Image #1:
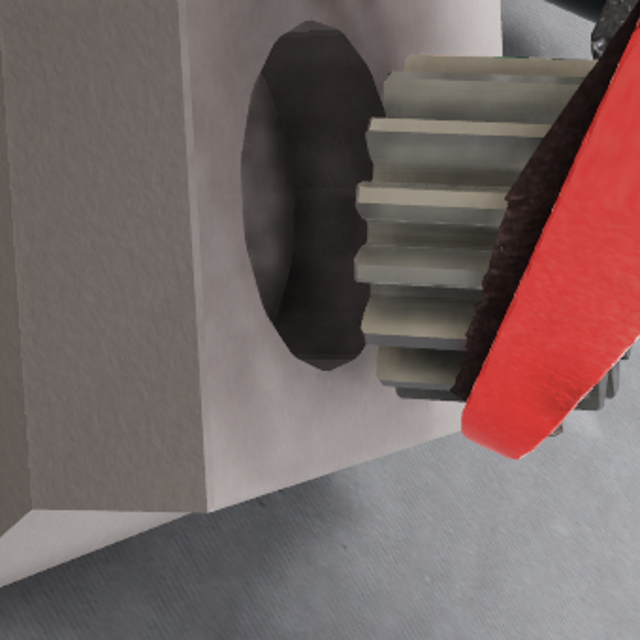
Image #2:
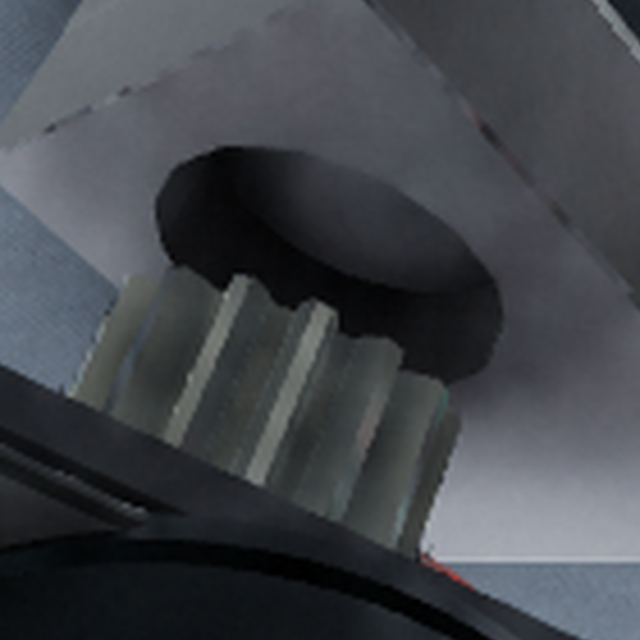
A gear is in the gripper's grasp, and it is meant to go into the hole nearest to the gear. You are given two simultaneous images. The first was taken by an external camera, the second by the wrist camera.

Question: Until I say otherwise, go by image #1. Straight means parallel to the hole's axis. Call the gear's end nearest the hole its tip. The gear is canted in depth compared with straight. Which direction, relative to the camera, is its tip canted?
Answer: Toward the camera
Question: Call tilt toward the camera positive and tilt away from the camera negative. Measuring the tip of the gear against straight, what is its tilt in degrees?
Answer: +6.7°
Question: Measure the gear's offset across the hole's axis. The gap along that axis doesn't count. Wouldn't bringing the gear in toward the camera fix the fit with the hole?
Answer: Yes
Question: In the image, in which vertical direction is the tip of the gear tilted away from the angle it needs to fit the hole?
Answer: Up
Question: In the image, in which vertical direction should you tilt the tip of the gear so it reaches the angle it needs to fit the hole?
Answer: Down
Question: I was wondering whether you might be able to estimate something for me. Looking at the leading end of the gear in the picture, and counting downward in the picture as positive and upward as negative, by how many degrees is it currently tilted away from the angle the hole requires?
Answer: -4.3°
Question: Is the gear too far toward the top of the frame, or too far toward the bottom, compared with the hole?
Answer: Too far toward the bottom
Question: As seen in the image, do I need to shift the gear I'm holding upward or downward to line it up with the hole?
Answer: upward
